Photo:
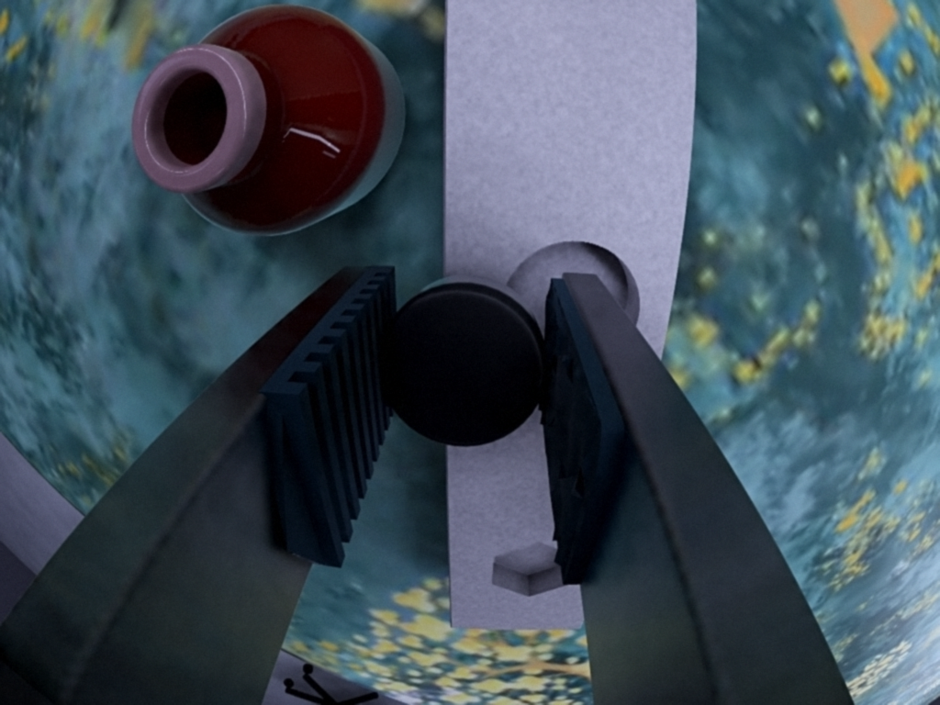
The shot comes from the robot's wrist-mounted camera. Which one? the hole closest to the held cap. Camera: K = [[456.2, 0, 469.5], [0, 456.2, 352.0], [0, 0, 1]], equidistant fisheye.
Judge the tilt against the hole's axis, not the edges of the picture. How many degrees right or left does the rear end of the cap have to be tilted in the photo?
2° left.
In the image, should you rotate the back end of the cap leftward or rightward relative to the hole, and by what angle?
Leftward, 2°
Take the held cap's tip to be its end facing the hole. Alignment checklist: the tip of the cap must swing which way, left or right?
right
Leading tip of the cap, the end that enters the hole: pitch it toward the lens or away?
Toward the lens
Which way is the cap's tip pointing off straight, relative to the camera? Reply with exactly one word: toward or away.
away
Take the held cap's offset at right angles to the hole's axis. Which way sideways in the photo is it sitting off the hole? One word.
left
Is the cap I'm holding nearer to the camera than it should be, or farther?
It's farther than it should be.
